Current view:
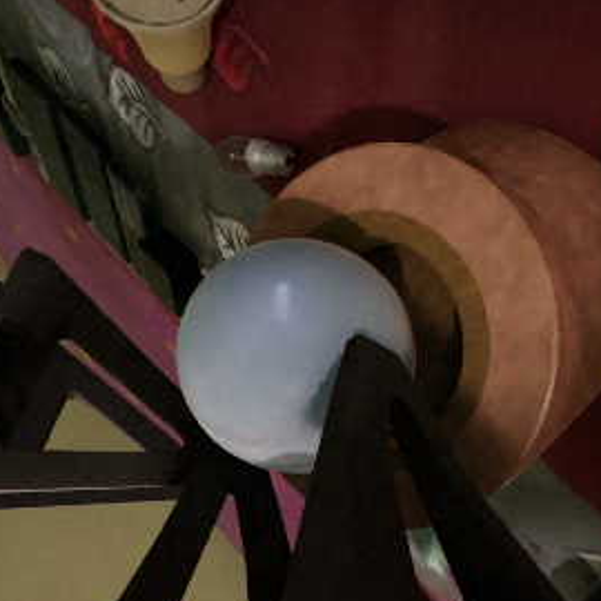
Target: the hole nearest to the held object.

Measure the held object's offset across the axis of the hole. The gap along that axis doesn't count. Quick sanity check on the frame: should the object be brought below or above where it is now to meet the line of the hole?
Above
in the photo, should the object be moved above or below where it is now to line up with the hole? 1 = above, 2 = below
1
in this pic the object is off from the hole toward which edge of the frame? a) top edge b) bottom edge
b
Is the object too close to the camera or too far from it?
Too far
